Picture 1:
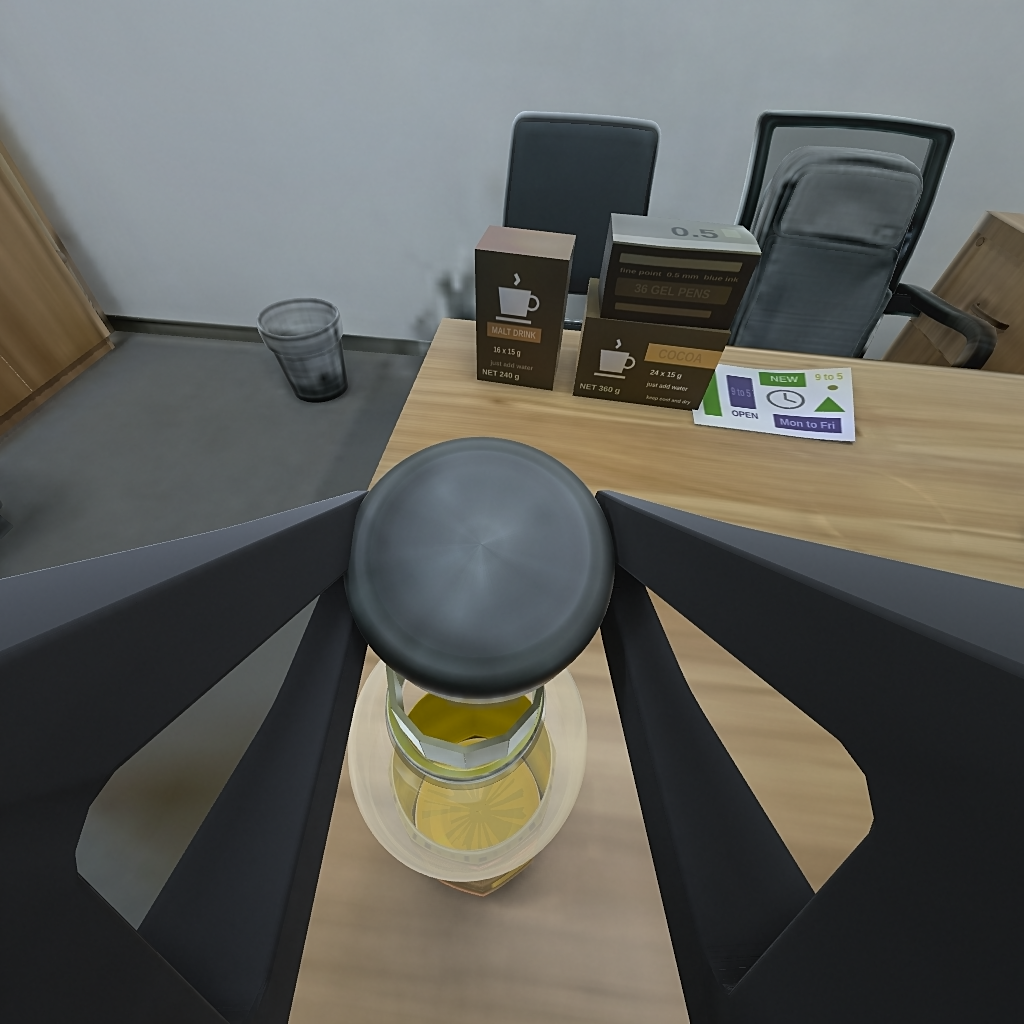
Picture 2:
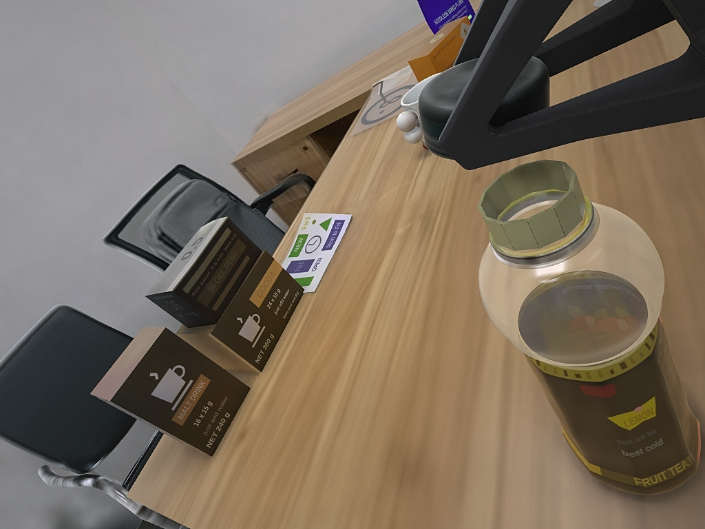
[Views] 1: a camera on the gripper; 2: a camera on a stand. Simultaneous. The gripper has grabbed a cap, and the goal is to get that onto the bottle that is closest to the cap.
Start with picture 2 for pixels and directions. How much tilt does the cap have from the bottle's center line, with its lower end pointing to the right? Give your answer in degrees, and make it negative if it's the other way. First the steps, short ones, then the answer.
Lower end at (484, 128)
10 mm back along its center line: (481, 101)
If it were straight, that would be at (473, 104)
The difference has a component of 8.7 px to the right
At about 3.24 px/mm, that's 8.7 / 3.24 = 2.7 mm
Its rear end leans asin(2.7 / 10) = 16° that way, so its lower end points to the left
Answer: -16

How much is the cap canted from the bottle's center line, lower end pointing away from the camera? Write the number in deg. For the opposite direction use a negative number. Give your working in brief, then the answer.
Lower end at (484, 128)
10 mm back along its center line: (481, 101)
If it were straight, that would be at (473, 104)
The difference has a component of 0.5 px nearer to the camera
At about 1.15 px/mm, that's 0.5 / 1.15 = 0.4 mm
Its rear end leans asin(0.4 / 10) = 2° that way, so its lower end points further from the camera
Answer: +2

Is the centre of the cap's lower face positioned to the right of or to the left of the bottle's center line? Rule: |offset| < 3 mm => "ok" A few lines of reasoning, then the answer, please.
Lower end at (484, 128), bottle at (523, 190)
Gap along the axis ≈ 28.8 mm
Pushed straight on, it lands at (511, 189)
Its miss has a component of 10.6 px to the left
Scale that way ≈ 2.84 px/mm
Offset = 10.6 / 2.84 = 3.7 mm
Answer: Left

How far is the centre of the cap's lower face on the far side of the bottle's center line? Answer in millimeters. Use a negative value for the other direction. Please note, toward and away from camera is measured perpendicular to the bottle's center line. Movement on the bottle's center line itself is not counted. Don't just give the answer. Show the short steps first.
Picture 2: lower end at (484, 128), bottle at (523, 190)
Picture 1: lower end at (482, 579), bottle at (467, 664)
Let g be the gap along the axis, d the offset away from picture 2's camera, and s the offset to the right in picture 2
s ≈ -3.7 mm
In picture 2 it looks 25.8 mm out along the axis: 0.82 g + 0.58 d + 0.01 s = 25.8
In picture 1 it looks 3.9 mm across the axis (right is positive): 1.0 d + 0.05 s = 3.9
Solving: g = 28.6 mm, d = 4.1 mm
Answer: +4.1
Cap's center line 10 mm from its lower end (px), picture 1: (481, 561)
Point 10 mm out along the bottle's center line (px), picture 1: (466, 645)
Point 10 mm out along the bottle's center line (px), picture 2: (514, 170)
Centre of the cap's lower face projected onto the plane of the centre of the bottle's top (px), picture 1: (483, 646)
